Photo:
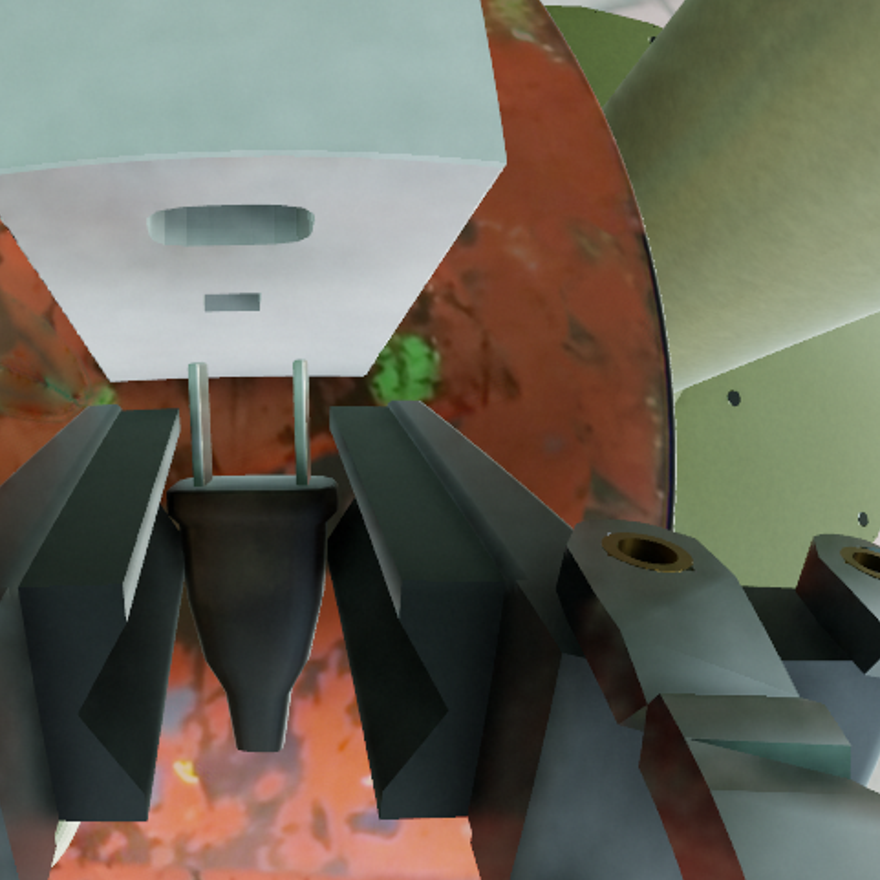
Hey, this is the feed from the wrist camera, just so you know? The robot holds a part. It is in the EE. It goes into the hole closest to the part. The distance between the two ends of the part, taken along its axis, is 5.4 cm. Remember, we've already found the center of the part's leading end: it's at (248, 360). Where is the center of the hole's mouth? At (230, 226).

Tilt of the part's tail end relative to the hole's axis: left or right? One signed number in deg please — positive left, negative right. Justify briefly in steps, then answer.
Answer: Leading end at (248, 360)
50 mm back along its center line: (259, 719)
If it were straight, that would be at (257, 749)
The difference has a component of 4.0 px right
At about 7.35 px/mm, that's 4.0 / 7.35 = 0.5 mm
Its tail end leans asin(0.5 / 50) = 1° that way, so its leading end points left
So: -1
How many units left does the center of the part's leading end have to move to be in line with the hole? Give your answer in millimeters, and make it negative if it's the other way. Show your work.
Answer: Leading end at (248, 360), hole at (230, 226)
Gap along the axis ≈ 21.0 mm
Pushed straight in, it lands at (243, 213)
Its miss has a component of 13.4 px right
Scale that way ≈ 7.46 px/mm
Offset = 13.4 / 7.46 = 1.8 mm
So: +1.8
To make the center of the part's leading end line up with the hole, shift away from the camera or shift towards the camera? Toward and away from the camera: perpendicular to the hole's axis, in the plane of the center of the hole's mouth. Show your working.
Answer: Leading end at (248, 360), hole at (230, 226)
Gap along the axis ≈ 21.0 mm
Pushed straight in, it lands at (243, 213)
Its miss has a component of 12.8 px towards the camera
Scale that way ≈ 2.93 px/mm
Offset = 12.8 / 2.93 = 4.4 mm
So: Away
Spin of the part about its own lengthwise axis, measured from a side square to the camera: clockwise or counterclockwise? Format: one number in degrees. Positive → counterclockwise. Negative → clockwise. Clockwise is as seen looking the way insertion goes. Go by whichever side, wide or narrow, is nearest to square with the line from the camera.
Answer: +8
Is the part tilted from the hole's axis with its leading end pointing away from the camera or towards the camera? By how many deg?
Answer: Towards, 15°
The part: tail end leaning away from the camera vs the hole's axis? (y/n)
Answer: Yes
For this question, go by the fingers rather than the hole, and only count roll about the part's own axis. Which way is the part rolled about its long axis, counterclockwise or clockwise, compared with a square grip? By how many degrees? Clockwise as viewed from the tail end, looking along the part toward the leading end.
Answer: Counterclockwise, 8°
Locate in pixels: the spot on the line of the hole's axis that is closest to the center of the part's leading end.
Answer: (235, 368)
